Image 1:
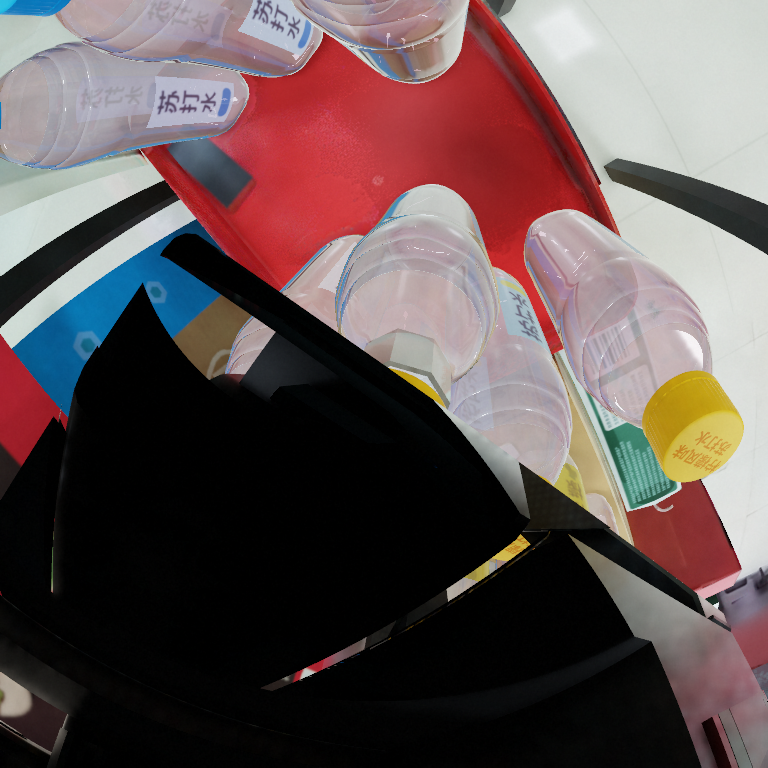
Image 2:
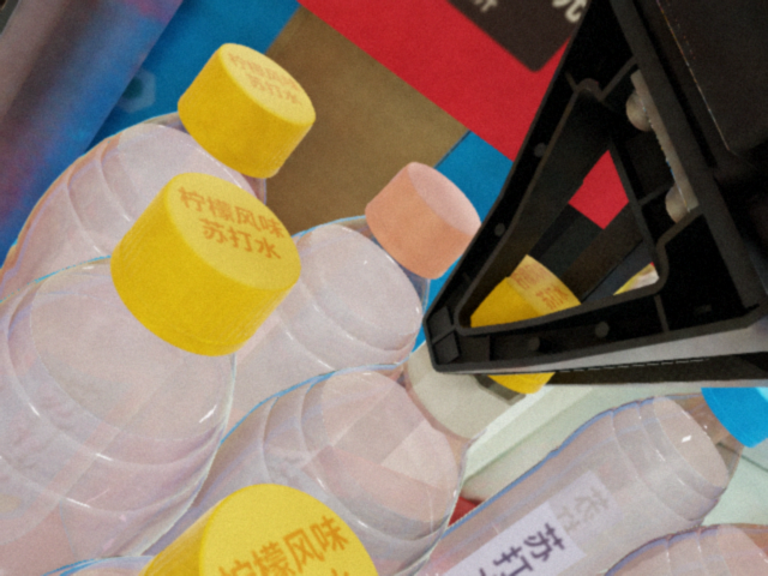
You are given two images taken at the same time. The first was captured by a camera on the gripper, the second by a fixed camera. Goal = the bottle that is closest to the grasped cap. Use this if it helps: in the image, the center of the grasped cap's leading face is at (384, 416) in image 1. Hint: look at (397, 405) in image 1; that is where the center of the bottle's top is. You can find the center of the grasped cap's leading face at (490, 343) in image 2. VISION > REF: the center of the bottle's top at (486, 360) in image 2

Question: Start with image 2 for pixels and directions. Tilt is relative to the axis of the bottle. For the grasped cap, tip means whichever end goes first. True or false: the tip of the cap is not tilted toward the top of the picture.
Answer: True

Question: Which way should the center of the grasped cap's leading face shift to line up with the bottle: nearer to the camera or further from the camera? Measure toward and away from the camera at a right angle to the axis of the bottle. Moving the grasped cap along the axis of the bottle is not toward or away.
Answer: Nearer

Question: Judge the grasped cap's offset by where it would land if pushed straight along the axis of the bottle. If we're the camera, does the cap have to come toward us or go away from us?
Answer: toward us

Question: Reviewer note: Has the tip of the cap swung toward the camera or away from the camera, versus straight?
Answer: The tip has swung 2° toward the camera.

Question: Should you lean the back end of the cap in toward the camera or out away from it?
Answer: toward

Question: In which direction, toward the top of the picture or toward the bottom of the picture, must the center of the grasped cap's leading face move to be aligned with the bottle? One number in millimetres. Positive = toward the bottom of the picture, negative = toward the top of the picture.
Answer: +2.4

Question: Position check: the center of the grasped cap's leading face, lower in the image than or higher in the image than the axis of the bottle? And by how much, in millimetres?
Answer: 2.4 mm higher
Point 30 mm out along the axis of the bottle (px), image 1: (377, 503)
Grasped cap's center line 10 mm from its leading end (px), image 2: (517, 313)
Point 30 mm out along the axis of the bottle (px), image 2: (581, 278)
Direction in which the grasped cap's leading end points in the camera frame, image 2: [-0.58, 0.71, 0.40]
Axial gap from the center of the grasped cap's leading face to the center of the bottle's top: 2.3 mm
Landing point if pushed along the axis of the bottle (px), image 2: (483, 349)
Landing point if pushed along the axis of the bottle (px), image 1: (386, 410)

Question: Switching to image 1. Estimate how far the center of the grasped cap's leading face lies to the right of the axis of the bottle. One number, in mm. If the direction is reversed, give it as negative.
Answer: -2.5

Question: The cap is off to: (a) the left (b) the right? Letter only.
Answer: a
